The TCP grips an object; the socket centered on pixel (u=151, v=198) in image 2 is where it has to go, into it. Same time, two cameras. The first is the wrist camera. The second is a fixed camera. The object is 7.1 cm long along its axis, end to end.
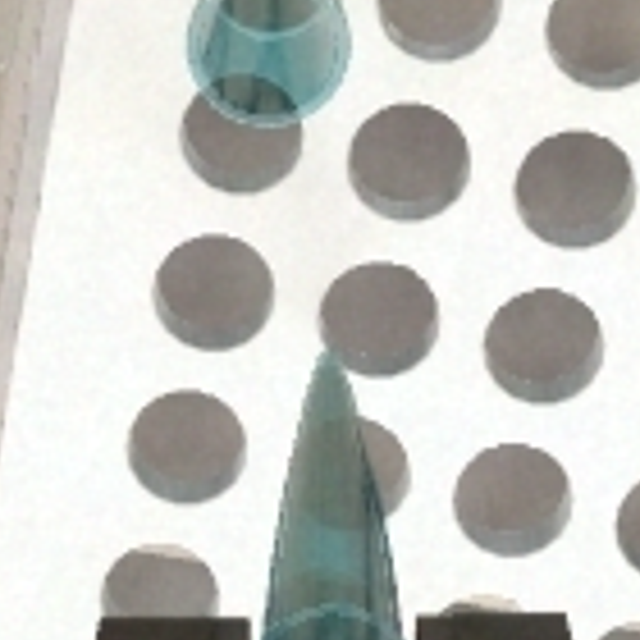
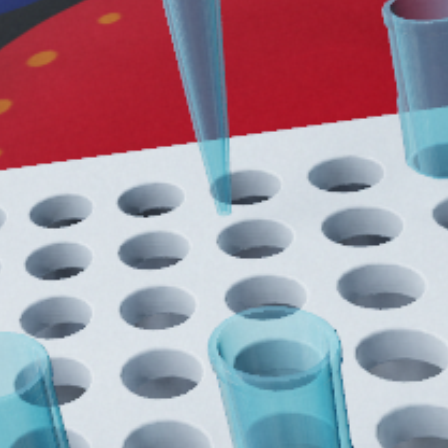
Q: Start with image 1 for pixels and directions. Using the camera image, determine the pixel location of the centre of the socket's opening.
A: (187, 446)

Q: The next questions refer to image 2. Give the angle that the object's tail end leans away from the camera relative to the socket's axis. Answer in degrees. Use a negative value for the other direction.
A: +1

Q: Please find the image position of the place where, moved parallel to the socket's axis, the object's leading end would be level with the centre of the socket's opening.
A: (227, 226)

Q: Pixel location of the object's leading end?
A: (224, 212)

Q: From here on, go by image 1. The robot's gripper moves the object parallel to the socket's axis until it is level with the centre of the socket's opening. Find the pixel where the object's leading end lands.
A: (328, 350)

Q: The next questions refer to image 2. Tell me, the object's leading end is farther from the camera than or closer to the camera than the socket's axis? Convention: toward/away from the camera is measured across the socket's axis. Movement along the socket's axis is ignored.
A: Closer

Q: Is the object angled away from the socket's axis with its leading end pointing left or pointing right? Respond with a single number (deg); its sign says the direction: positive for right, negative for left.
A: -2

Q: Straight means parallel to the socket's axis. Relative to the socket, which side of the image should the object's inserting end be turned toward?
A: Right

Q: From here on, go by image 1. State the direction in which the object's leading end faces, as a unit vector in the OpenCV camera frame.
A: [0.00, -0.20, 0.98]

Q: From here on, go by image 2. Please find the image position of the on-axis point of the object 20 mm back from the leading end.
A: (199, 51)

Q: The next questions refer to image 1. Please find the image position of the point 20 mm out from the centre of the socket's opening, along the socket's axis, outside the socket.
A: (177, 572)

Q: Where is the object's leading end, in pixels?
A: (329, 360)

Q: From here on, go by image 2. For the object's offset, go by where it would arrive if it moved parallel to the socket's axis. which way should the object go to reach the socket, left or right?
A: left

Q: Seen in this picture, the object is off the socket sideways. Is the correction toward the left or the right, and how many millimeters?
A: Toward the left, 7.4 mm

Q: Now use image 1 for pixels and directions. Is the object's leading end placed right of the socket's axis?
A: Yes

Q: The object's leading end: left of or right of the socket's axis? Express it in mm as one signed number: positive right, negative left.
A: +8.9

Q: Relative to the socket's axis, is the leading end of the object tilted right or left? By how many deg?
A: 0 degrees
